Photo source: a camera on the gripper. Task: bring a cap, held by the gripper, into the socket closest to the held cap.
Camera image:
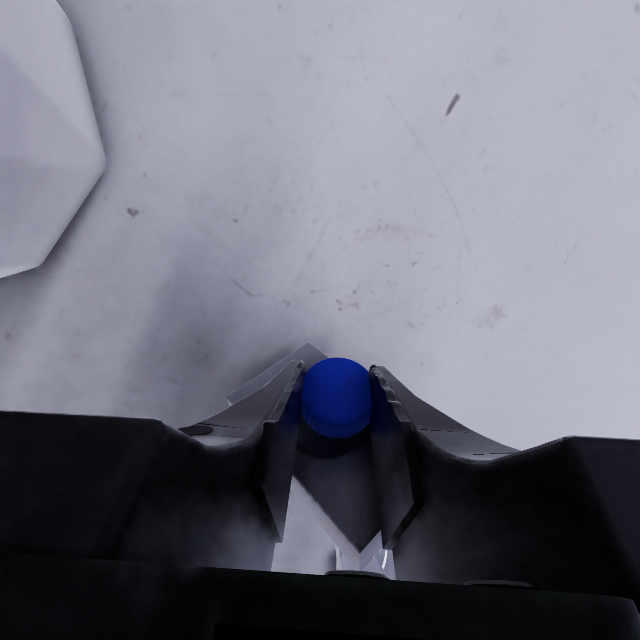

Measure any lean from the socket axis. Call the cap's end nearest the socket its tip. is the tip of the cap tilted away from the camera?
yes
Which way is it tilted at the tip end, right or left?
left
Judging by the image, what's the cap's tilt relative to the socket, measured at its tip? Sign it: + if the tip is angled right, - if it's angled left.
-3°
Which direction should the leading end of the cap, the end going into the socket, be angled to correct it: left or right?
right
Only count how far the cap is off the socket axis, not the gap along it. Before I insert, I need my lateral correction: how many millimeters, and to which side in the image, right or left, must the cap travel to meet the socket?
5.3 mm, left
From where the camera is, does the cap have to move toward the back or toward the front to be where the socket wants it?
front
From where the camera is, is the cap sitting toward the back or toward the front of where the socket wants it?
back
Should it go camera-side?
Yes.
